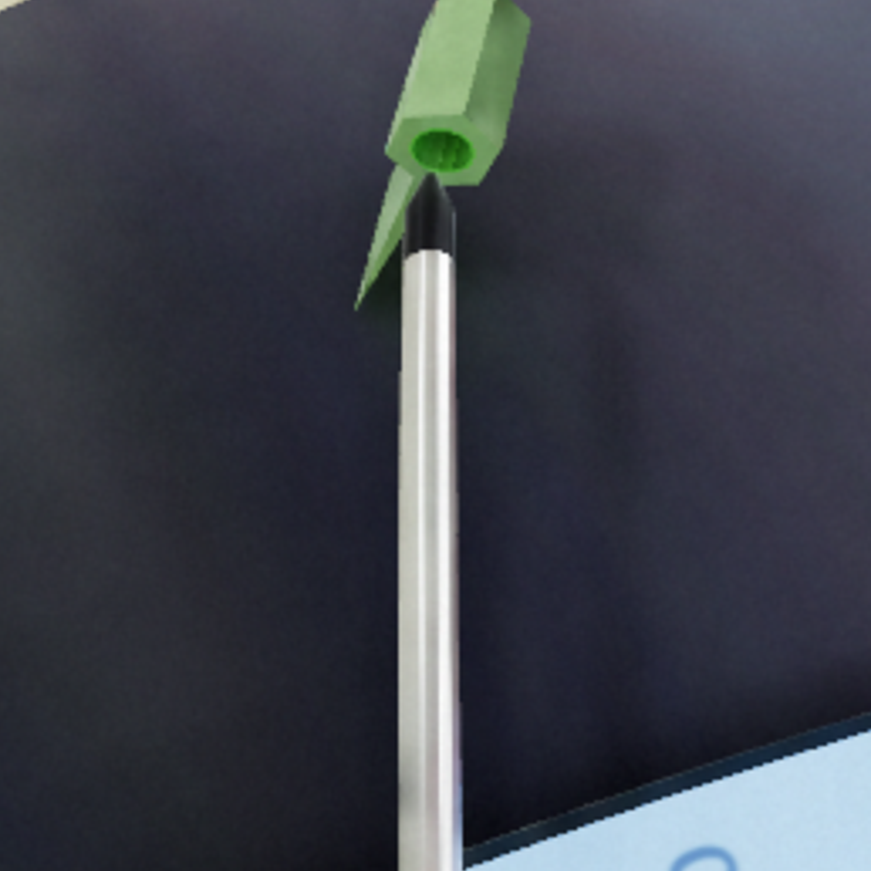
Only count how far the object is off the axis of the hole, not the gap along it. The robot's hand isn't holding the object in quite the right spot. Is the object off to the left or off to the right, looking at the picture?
It's off to the left.
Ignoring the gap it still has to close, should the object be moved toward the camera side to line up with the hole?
No
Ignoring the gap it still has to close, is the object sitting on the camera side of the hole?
Yes
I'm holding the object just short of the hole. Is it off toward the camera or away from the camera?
It's off toward the camera.
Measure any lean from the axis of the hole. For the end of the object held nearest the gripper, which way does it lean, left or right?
right
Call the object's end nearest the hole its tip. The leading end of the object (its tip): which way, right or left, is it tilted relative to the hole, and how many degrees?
Left, 8°
